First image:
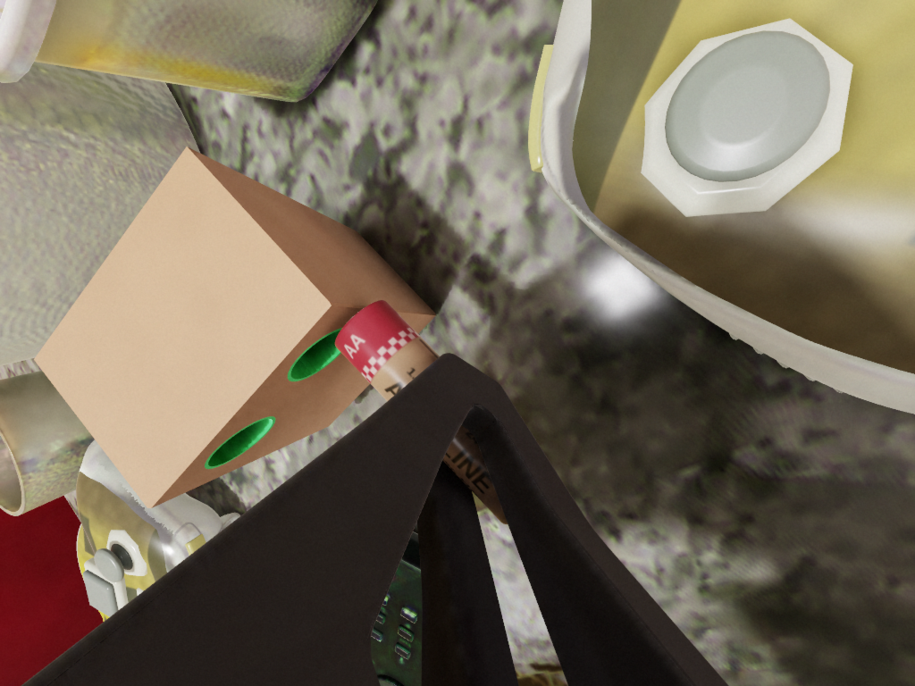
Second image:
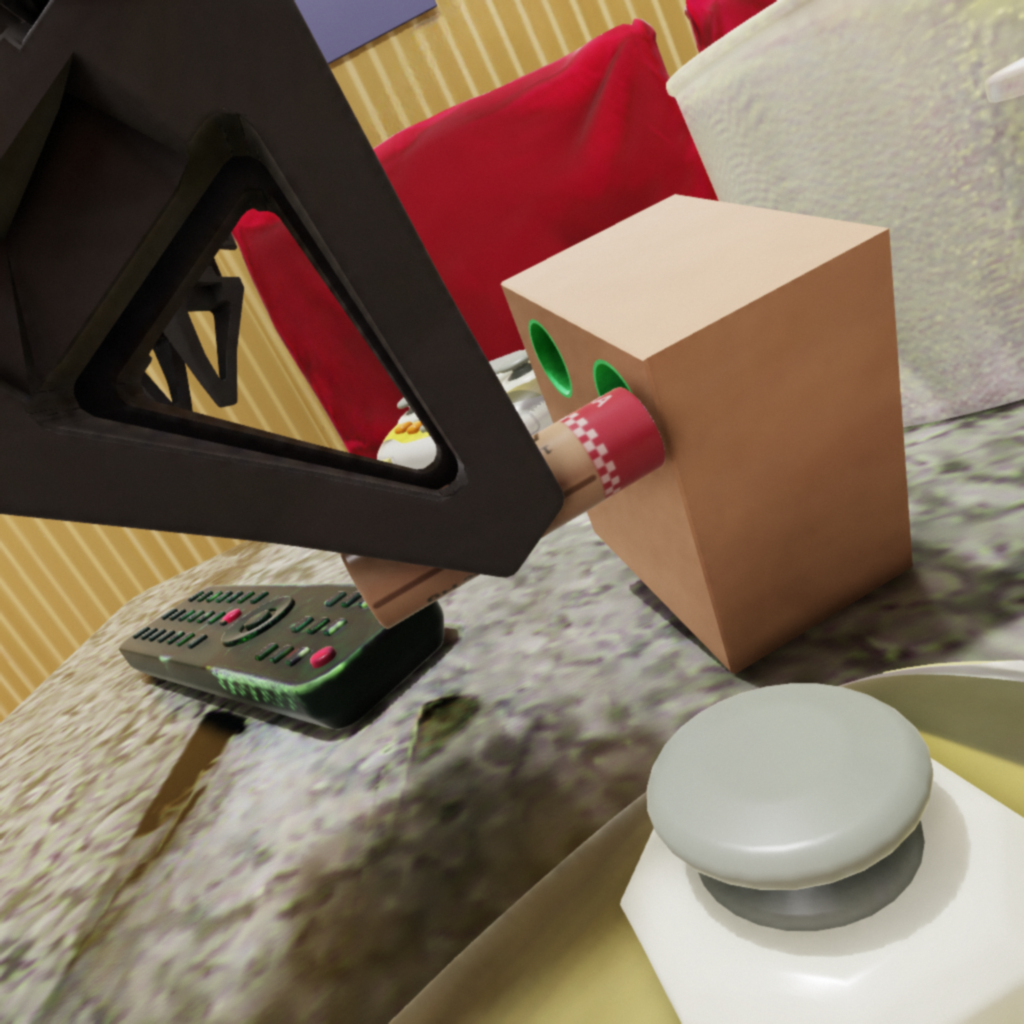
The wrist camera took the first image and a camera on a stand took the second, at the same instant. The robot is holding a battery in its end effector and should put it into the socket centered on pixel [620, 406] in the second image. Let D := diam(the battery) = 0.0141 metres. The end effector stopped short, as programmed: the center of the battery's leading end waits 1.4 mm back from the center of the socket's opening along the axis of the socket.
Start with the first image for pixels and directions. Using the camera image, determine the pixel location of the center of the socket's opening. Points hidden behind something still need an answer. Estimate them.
(322, 354)
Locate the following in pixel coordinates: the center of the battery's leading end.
(357, 319)
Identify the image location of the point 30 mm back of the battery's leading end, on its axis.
(456, 422)
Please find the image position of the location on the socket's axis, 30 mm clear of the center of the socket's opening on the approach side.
(412, 455)
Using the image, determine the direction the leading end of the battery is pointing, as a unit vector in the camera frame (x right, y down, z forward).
[-0.70, -0.71, 0.10]
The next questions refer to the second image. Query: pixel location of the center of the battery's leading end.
(646, 422)
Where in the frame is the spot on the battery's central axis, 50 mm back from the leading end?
(364, 587)
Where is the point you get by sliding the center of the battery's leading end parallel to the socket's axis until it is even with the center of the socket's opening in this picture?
(653, 418)
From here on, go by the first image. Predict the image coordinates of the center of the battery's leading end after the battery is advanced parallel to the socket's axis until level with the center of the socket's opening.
(352, 314)
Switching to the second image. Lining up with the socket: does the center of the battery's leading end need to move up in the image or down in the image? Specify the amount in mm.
up, 4 mm
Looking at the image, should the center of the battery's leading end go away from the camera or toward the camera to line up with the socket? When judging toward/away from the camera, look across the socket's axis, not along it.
away
